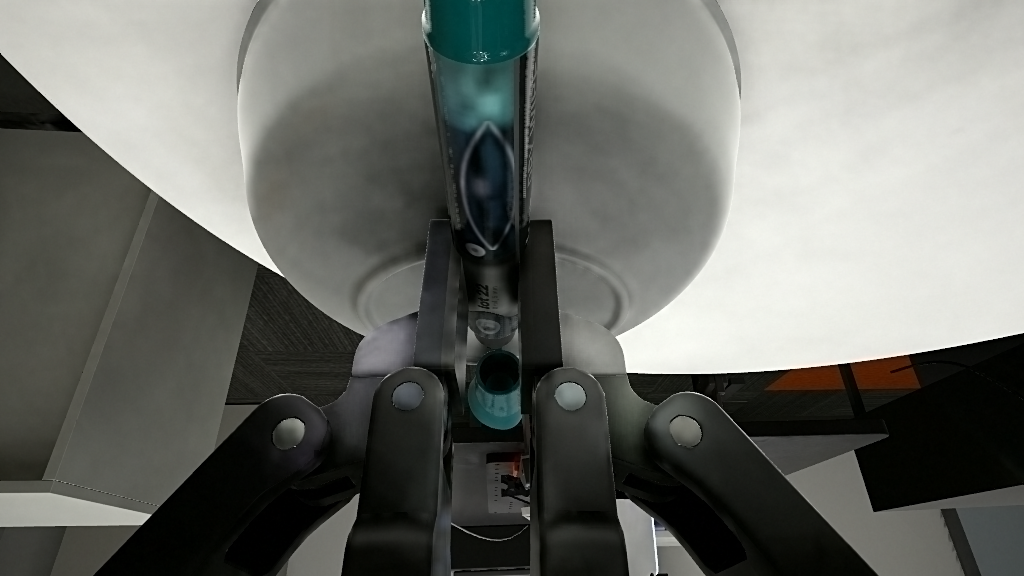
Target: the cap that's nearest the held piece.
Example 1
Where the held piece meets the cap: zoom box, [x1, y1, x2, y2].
[420, 300, 540, 420]
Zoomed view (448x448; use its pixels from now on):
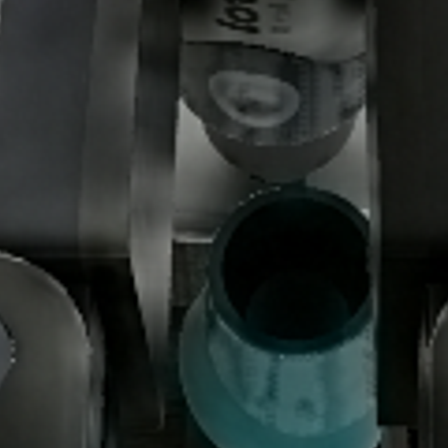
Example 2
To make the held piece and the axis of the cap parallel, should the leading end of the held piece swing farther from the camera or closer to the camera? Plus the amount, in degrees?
0°
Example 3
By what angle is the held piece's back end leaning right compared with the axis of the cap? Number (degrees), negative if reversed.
0
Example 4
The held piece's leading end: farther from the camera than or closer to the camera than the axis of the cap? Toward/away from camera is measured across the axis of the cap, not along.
Farther
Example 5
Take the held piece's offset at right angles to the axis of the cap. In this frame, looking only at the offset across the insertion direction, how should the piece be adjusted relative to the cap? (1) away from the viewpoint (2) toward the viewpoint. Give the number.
2
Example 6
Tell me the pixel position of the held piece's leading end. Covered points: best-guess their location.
[291, 173]
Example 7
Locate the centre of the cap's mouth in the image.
[297, 268]
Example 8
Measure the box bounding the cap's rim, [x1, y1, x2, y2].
[221, 197, 372, 340]
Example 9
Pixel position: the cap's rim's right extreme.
[372, 266]
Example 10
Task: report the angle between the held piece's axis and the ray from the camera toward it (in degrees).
23°
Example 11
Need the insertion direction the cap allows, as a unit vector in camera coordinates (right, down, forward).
[-0.02, 0.49, 0.87]
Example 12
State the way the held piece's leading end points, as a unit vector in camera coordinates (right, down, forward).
[-0.01, 0.48, 0.88]
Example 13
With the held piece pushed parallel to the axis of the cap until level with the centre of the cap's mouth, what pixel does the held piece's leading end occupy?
[292, 247]
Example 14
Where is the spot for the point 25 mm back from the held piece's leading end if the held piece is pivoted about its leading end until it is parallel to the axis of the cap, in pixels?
[289, 37]
